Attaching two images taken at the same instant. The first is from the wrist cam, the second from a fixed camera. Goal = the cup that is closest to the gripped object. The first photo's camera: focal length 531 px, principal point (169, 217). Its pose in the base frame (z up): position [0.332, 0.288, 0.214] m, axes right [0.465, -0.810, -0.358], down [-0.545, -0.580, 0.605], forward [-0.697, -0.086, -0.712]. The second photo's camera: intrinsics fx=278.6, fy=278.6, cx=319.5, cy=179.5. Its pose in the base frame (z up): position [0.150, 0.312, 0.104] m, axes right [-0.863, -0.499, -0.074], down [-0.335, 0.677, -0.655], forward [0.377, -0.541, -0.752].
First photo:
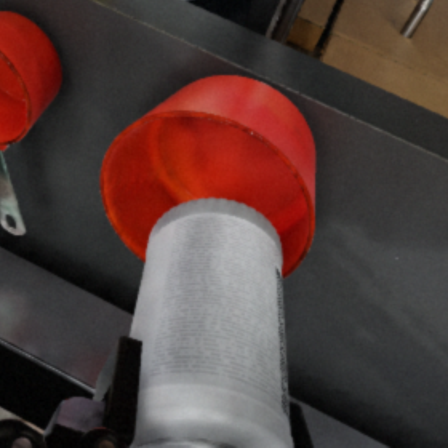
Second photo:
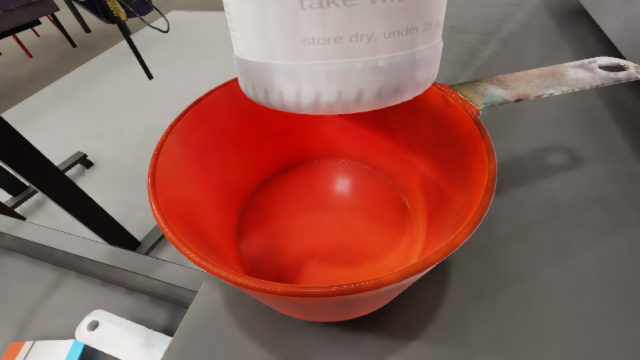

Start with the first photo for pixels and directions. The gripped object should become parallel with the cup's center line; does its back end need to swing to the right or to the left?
left
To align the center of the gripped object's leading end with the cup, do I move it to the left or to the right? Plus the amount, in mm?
11 mm left
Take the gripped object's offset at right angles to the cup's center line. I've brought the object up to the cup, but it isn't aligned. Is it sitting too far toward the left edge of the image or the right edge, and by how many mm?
The right edge, 11 mm
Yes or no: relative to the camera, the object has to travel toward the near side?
Yes
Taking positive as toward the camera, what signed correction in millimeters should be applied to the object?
+3 mm
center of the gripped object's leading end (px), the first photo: (214, 244)
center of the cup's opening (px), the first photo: (200, 213)
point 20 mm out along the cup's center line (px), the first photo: (184, 244)
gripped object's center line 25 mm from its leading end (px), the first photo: (210, 291)
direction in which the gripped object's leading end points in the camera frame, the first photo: [0.12, -0.64, 0.76]
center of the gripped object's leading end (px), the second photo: (336, 83)
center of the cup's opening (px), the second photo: (317, 133)
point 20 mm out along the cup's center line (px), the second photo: (310, 66)
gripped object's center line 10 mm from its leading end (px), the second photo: (334, 45)
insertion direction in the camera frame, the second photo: [0.07, 0.66, 0.75]
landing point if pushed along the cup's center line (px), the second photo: (337, 112)
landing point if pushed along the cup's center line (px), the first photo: (221, 229)
